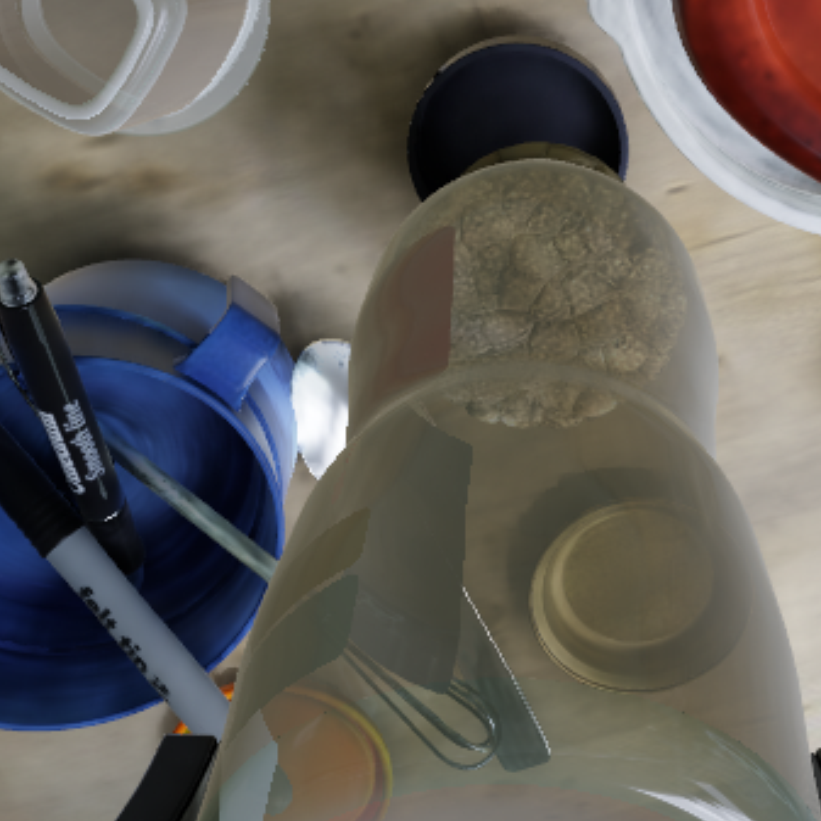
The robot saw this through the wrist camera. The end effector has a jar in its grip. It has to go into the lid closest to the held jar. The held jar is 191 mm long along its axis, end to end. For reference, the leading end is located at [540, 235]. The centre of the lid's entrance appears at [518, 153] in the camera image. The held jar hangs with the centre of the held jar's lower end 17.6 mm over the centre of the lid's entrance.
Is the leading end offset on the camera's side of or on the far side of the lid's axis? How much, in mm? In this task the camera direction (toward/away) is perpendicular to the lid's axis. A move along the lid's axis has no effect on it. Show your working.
Leading end at [540, 235], lid at [518, 153]
Gap along the axis ≈ 17.6 mm
Pushed straight in, it lands at [540, 216]
Its miss has a component of 61.8 px away from the camera
Scale that way ≈ 3.29 px/mm
Offset = 61.8 / 3.29 = 18.8 mm
Answer: 18.8 mm to the far side

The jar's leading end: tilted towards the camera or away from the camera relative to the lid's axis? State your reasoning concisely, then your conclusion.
If it were straight, the jar would be seen about 19° from end-on
It's seen about 27° from end-on
Its back end leans 27 - 19 = 8° away from the camera, so its leading end points towards the camera
Answer: Towards
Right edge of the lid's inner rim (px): [621, 159]
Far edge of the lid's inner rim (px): [512, 250]
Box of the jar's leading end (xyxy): [438, 142, 641, 322]
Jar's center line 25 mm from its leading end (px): [538, 280]
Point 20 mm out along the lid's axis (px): [516, 171]
